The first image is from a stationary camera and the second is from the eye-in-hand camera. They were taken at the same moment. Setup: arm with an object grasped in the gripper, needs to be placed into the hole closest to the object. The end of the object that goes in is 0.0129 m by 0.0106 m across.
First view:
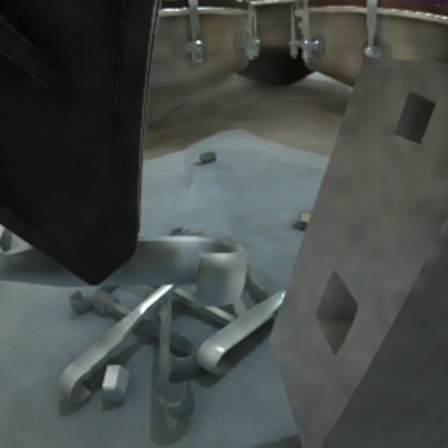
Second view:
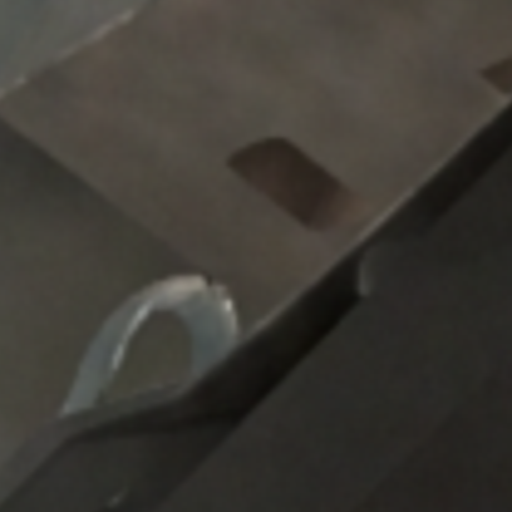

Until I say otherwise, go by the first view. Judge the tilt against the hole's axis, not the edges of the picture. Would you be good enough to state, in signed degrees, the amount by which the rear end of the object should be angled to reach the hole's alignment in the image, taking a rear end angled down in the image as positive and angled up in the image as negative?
-4°
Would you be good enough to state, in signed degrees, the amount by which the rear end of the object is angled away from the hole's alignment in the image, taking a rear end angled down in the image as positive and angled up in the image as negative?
+4°
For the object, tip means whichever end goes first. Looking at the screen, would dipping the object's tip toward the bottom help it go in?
Yes
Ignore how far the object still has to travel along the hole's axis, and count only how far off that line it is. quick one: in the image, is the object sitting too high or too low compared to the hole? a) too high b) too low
a
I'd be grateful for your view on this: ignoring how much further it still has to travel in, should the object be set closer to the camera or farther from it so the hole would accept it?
closer
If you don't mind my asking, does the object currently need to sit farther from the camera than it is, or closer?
closer
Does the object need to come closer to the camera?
Yes.
